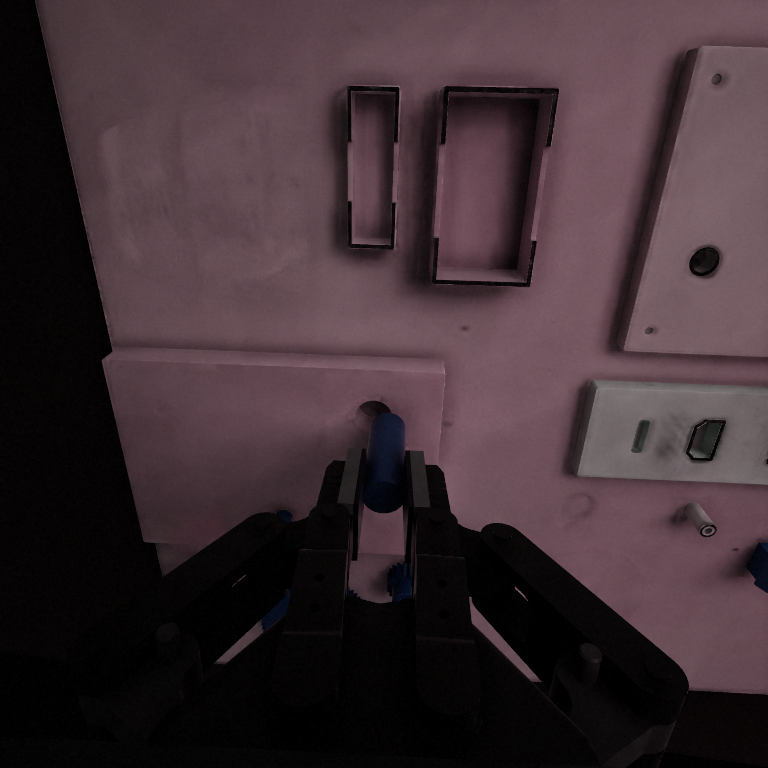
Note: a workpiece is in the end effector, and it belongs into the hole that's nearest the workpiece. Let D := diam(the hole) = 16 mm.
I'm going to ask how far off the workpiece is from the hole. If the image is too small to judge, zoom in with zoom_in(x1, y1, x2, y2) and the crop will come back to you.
zoom_in(300, 380, 450, 530)
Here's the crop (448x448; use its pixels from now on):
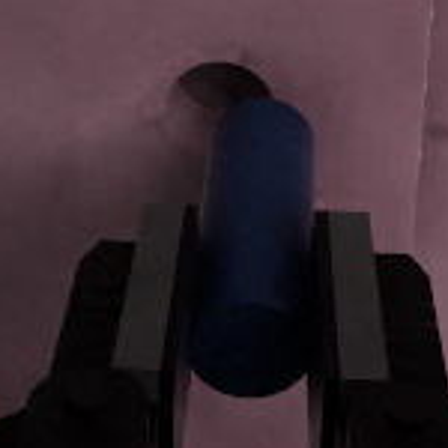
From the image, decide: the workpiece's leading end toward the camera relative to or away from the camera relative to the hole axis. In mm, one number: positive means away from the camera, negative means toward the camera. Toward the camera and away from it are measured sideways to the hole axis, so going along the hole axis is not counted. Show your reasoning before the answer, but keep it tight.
Leading end at [262, 141], hole at [220, 111]
Gap along the axis ≈ 5.3 mm
Pushed straight in, it lands at [264, 123]
Its miss has a component of 7.9 px away from the camera
Scale that way ≈ 5.83 px/mm
Offset = 7.9 / 5.83 = 1.4 mm
=> +1.4
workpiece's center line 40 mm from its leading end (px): [251, 305]
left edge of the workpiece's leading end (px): [210, 136]
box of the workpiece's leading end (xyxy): [210, 95, 315, 186]
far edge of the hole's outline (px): [216, 157]
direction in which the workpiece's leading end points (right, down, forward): [0.04, -0.43, 0.90]
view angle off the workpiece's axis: 30 degrees
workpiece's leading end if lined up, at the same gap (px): [217, 129]
